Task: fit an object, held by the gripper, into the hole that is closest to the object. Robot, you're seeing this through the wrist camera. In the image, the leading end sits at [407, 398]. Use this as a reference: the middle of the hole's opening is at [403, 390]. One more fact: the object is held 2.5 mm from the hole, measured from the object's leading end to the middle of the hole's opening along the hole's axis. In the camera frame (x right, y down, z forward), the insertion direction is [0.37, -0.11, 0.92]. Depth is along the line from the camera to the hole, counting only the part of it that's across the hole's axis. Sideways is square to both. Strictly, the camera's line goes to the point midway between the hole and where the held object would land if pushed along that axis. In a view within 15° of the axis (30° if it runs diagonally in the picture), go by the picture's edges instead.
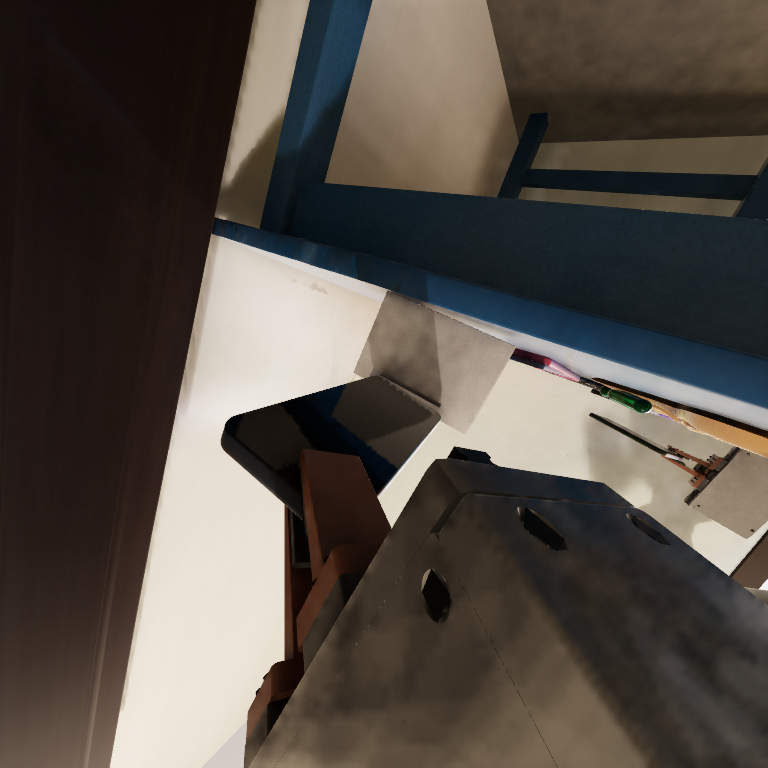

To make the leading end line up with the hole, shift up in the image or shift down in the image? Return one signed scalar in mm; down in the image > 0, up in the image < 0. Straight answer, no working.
-8.6

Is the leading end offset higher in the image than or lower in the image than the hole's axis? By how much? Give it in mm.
lower, 8.6 mm

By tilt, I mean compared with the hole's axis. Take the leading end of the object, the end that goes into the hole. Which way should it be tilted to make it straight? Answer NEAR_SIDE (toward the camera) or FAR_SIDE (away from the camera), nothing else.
FAR_SIDE

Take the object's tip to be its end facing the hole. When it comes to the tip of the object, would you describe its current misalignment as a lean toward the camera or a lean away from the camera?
Toward

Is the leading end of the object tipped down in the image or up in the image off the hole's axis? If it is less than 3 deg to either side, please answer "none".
none

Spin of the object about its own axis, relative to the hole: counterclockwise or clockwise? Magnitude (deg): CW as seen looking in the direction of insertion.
clockwise, 3 deg

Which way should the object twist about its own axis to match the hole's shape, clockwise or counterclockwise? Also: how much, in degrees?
counterclockwise, 3 deg

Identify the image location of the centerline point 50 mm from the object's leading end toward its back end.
[386, 411]

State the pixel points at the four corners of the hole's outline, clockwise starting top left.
[373, 367], [441, 404], [436, 414], [369, 377]

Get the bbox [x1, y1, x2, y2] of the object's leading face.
[378, 376, 438, 421]

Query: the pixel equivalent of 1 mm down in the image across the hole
1.1

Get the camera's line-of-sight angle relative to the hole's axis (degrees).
19 deg

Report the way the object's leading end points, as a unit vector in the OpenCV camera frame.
[0.40, -0.15, 0.90]

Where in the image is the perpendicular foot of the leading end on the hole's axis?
[402, 390]

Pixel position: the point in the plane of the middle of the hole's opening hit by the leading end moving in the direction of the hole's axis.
[408, 398]
